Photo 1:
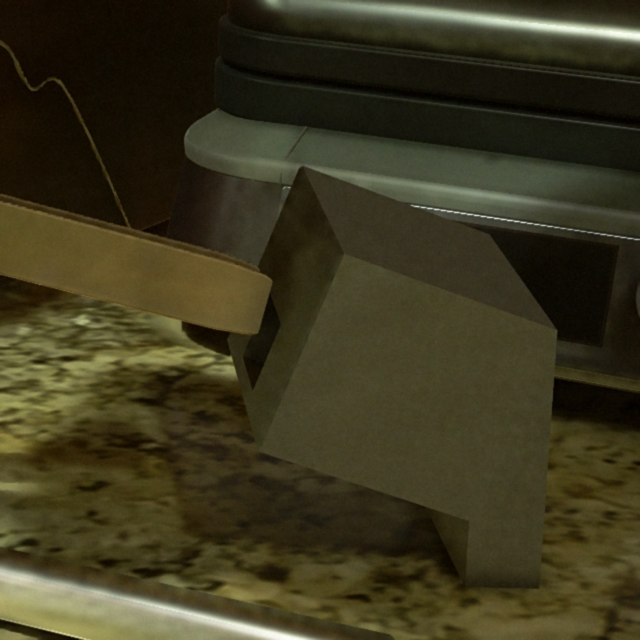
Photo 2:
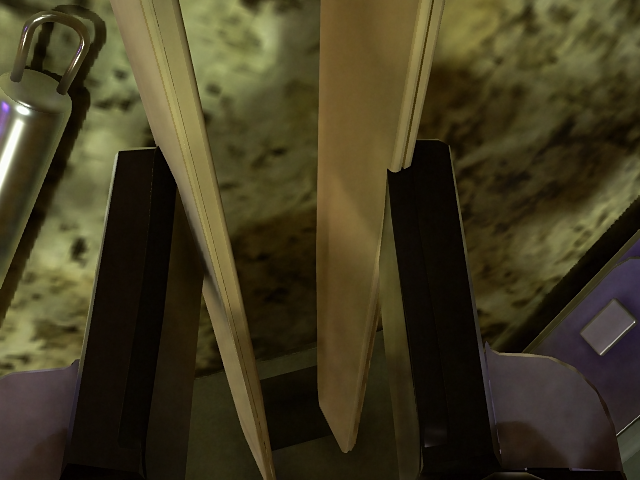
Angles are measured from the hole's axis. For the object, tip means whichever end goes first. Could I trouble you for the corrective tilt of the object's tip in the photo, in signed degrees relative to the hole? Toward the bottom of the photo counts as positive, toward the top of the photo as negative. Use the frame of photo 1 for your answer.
+4°
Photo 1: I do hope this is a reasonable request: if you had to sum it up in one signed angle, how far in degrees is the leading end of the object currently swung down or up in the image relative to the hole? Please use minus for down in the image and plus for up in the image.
+4°
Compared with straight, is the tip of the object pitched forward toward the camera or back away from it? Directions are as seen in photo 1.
The tip is pitched forward toward the camera.
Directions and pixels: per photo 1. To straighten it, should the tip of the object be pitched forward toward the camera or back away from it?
The tip should be pitched back away from the camera.
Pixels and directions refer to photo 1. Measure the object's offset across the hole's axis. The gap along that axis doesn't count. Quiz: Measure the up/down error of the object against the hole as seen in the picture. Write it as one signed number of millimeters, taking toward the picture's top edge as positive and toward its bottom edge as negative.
+10.0 mm
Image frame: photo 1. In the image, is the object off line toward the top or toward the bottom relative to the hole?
Toward the top
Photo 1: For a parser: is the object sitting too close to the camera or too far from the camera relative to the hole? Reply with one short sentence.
It is too close to the camera.
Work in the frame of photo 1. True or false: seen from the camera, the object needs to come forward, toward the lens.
False
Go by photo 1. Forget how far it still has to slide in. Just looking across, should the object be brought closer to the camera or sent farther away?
farther away
